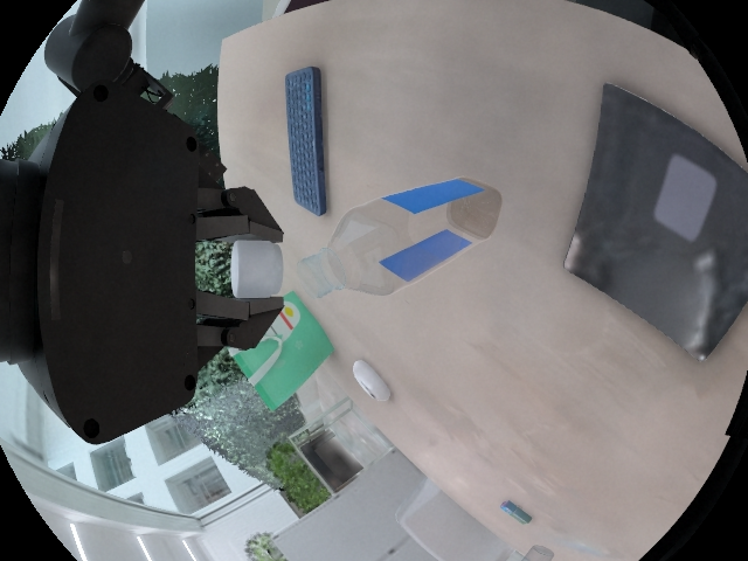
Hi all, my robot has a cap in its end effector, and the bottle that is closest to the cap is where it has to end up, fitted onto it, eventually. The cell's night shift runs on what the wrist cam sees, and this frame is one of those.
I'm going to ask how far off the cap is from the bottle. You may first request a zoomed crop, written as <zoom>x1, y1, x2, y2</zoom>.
<zoom>220, 190, 360, 330</zoom>
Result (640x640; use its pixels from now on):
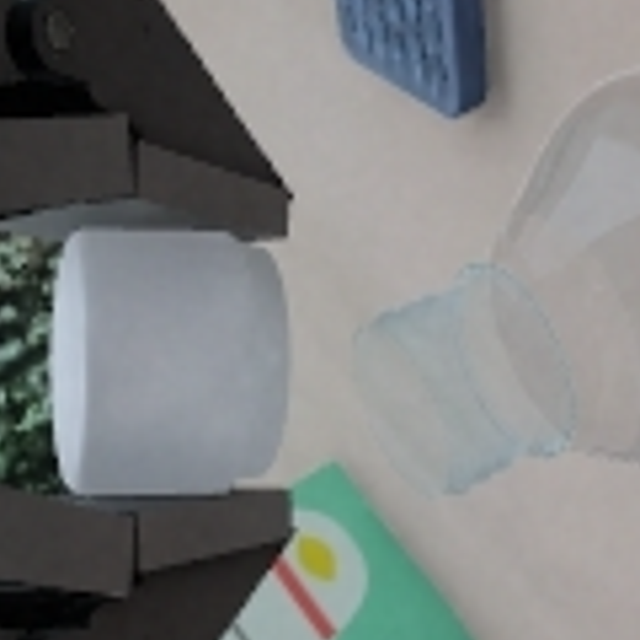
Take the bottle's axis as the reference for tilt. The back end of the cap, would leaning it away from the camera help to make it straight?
Yes
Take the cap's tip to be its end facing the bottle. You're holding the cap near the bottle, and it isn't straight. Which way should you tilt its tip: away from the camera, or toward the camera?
toward
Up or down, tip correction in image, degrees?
Up 22°
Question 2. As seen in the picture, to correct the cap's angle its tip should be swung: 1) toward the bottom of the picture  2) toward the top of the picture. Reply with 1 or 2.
2
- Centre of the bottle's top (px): [411, 406]
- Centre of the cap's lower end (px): [255, 361]
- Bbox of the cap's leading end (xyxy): [225, 245, 291, 478]
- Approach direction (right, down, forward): [0.74, -0.39, 0.55]
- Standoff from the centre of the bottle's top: 18.3 mm
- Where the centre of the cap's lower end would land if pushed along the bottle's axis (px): [378, 308]
